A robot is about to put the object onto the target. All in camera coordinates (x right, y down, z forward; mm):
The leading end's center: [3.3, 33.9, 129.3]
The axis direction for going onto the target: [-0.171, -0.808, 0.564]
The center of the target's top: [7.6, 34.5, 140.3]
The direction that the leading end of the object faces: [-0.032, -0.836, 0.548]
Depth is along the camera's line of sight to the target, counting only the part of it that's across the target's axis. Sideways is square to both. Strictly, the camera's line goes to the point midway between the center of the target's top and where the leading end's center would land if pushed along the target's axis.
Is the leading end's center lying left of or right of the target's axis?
Left

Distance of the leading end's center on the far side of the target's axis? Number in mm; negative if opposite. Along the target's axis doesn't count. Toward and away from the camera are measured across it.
-9.8

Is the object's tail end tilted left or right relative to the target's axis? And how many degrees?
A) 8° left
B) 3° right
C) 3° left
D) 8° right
A

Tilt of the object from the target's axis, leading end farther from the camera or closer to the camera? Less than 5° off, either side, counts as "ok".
ok
